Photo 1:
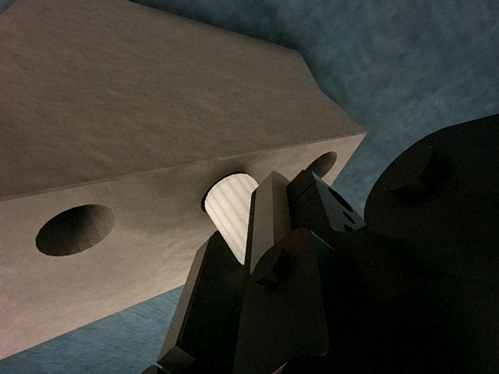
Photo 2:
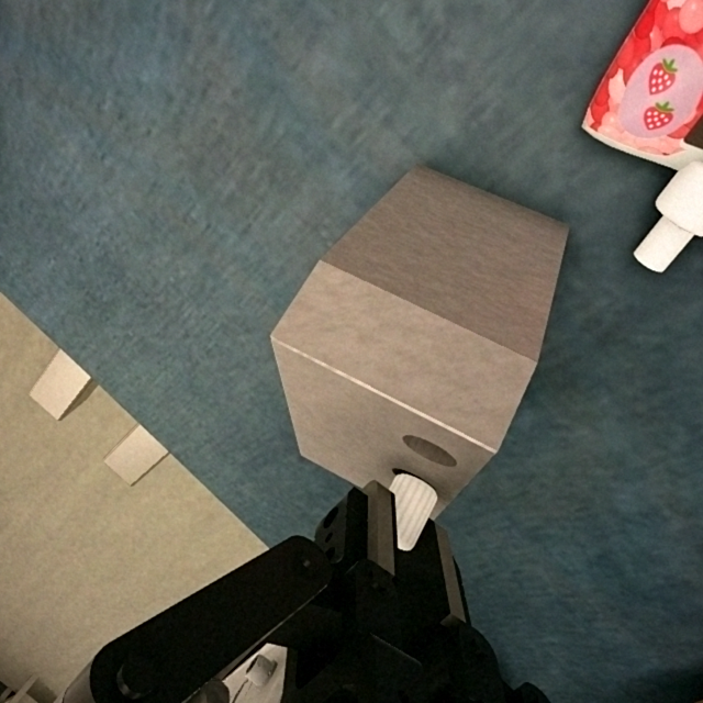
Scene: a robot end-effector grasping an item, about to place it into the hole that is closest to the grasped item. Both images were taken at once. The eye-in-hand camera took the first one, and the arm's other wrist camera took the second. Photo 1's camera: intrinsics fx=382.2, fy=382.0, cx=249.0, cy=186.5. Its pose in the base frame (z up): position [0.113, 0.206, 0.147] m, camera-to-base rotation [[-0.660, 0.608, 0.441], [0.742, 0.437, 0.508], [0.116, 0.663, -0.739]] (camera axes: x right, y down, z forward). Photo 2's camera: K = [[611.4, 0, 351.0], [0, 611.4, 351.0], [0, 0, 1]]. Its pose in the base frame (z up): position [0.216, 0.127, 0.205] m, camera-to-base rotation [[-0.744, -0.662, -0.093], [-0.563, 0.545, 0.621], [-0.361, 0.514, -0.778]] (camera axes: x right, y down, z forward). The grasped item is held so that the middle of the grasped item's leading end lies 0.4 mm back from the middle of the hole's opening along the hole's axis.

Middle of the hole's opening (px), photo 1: (226, 193)
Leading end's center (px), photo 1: (227, 190)
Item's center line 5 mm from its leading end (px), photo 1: (237, 205)
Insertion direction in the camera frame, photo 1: [-0.56, -0.69, 0.46]
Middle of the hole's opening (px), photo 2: (413, 480)
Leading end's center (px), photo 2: (418, 484)
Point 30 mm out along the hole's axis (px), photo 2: (367, 575)
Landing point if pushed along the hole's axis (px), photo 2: (418, 482)
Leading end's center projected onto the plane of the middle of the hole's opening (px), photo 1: (226, 189)

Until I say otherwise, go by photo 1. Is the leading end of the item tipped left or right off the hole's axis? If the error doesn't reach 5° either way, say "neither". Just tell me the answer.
neither

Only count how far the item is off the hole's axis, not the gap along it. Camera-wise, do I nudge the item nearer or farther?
farther

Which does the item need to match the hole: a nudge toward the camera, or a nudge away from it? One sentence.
It needs a nudge away from the camera.

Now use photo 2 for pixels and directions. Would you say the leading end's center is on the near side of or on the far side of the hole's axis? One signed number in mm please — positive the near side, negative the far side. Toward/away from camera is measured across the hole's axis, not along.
0.7
